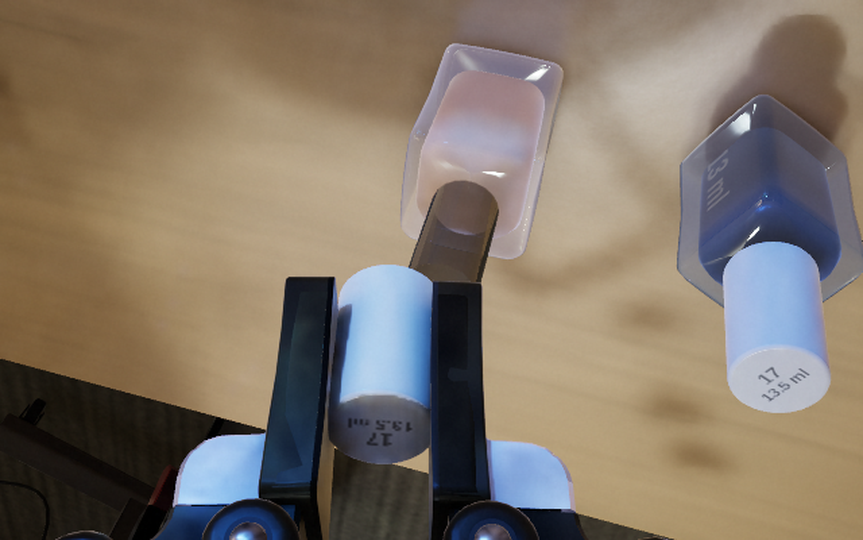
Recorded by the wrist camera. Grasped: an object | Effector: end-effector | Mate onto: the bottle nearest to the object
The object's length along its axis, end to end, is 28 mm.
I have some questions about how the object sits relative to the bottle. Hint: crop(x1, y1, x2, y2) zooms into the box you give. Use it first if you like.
crop(160, 220, 480, 540)
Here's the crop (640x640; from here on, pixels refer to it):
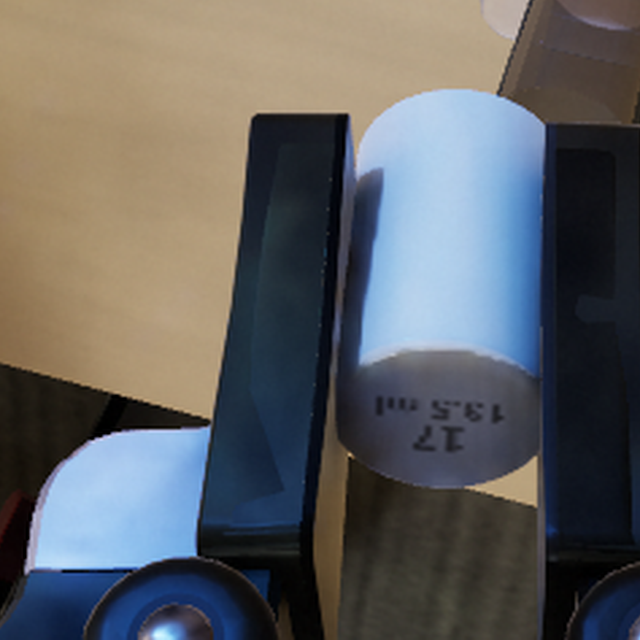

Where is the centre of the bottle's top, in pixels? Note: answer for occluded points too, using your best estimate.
[559, 145]

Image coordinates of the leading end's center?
[460, 166]

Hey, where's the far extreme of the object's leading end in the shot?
[438, 238]

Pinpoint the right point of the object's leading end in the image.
[559, 187]

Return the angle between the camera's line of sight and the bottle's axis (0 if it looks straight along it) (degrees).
43

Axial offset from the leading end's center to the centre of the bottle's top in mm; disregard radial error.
8 mm

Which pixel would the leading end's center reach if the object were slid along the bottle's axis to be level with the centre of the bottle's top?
[482, 105]

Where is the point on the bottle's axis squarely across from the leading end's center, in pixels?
[539, 207]

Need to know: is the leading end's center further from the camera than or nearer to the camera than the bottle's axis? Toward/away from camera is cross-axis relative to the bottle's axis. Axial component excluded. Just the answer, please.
Nearer

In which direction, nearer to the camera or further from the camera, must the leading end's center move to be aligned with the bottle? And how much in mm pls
2 mm further

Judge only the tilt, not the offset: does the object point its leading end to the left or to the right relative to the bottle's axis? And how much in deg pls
10° left

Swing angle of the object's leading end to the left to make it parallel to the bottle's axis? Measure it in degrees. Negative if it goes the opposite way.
-10

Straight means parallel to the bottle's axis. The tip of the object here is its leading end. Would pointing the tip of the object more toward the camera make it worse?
No

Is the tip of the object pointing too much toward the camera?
No
